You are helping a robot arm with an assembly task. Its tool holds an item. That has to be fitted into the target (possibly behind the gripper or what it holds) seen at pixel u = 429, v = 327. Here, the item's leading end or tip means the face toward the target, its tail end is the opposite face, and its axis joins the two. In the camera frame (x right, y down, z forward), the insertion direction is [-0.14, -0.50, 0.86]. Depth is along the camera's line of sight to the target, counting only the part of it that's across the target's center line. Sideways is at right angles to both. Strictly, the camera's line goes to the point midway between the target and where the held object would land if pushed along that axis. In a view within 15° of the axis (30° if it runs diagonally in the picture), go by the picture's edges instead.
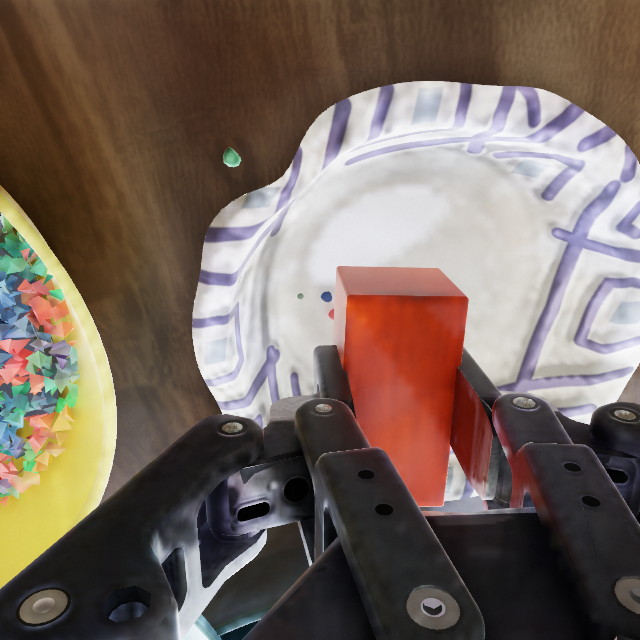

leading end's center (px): [380, 364]
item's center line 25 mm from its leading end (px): [397, 403]
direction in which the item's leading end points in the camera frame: [-0.07, -0.33, 0.94]
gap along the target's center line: 15 mm
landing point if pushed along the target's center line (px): [370, 336]
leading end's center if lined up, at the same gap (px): [444, 354]

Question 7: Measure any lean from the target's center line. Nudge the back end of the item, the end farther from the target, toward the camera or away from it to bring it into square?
Away from it

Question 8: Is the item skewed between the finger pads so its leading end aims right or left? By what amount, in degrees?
0°
